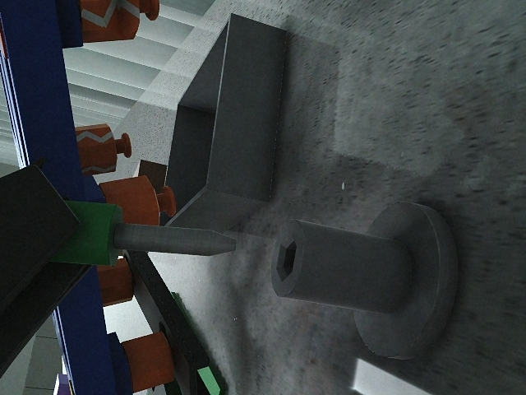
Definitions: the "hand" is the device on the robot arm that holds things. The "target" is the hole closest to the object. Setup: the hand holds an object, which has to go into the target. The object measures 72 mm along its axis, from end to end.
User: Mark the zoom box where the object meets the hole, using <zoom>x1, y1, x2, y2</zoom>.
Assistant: <zoom>140, 160, 350, 370</zoom>
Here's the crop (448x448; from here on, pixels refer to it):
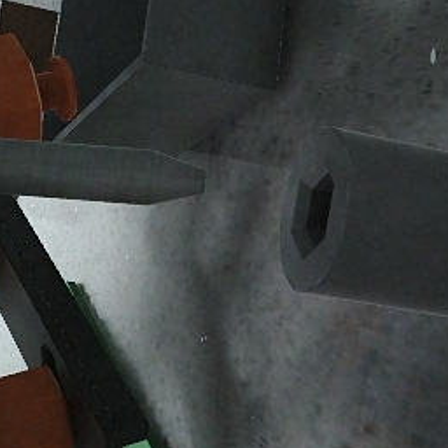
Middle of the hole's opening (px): (311, 208)
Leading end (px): (205, 181)
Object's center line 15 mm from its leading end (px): (86, 172)
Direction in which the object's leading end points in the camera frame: [1.00, 0.08, 0.02]
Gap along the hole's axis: 15.5 mm
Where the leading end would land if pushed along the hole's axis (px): (318, 203)
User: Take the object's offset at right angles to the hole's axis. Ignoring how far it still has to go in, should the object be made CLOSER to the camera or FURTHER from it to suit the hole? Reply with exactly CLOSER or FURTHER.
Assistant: FURTHER
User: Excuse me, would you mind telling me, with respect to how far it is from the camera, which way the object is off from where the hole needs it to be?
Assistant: Too near the camera
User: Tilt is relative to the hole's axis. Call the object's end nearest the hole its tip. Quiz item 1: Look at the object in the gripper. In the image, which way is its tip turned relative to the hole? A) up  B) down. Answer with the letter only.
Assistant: A
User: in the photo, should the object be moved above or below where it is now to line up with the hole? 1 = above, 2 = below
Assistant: 2
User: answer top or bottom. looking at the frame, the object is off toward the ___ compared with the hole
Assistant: top
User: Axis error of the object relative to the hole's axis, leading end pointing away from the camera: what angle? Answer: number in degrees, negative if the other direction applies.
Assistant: -19
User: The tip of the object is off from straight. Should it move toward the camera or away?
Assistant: away
